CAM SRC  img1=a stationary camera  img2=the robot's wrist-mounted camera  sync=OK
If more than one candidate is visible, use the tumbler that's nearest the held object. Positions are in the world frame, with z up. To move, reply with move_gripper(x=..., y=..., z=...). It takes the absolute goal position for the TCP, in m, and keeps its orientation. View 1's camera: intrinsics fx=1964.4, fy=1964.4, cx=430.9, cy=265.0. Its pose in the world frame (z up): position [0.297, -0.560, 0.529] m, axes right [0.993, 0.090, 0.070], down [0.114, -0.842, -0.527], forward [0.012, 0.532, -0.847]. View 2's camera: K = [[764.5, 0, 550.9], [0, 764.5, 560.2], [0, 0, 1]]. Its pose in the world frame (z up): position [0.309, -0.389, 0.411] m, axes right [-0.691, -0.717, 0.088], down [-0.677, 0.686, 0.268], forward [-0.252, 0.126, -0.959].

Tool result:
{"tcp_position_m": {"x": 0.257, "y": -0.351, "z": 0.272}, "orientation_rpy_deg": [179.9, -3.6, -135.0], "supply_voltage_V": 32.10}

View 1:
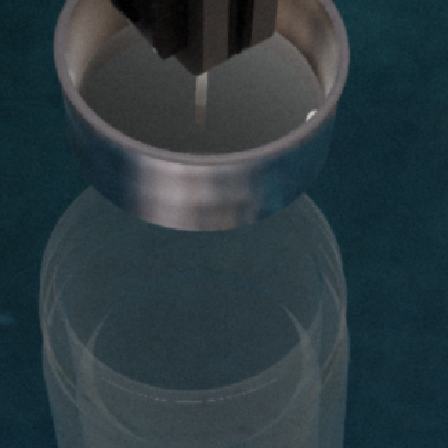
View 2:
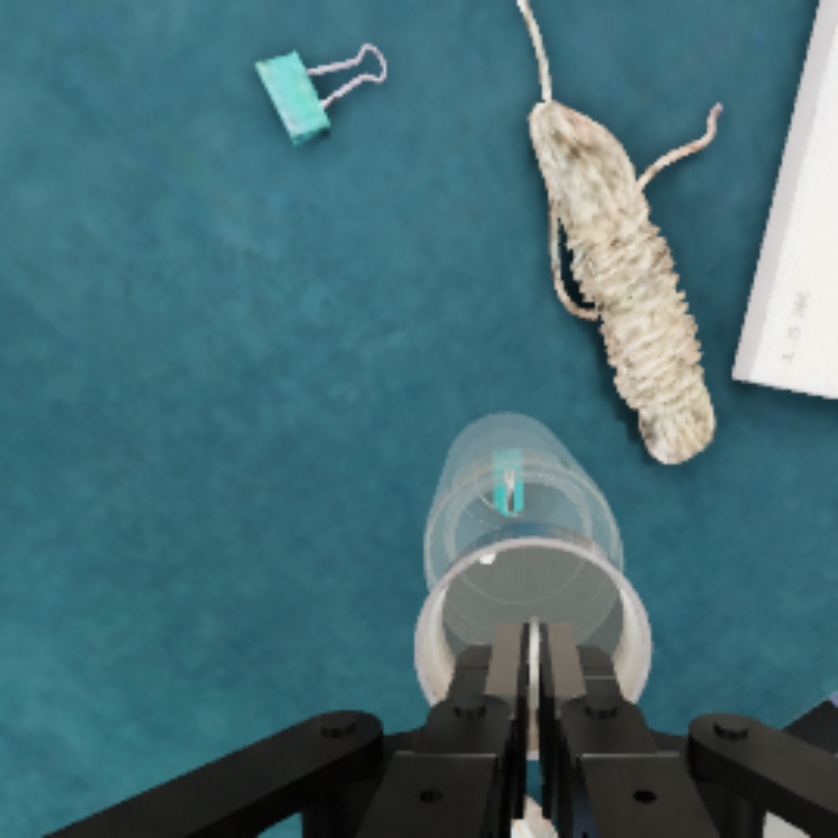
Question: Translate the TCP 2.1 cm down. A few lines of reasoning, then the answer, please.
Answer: Now at {"x": 0.257, "y": -0.351, "z": 0.272}
Move by {"x": 0.000, "y": 0.000, "z": -0.021}
x: 0.257 + 0.000 = 0.257
y: -0.351 + 0.000 = -0.351
z: 0.272 - 0.021 = 0.251
So: move_gripper(x=0.257, y=-0.351, z=0.251)
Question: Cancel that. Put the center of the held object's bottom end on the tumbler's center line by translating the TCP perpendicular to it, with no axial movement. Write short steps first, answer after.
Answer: Now at {"x": 0.257, "y": -0.351, "z": 0.272}
Move by {"x": -0.003, "y": 0.002, "z": 0.000}
x: 0.257 - 0.003 = 0.254
y: -0.351 + 0.002 = -0.349
z: 0.272 + 0.000 = 0.272
So: move_gripper(x=0.254, y=-0.349, z=0.272)
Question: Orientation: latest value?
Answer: [179.9, -3.6, -135.0]
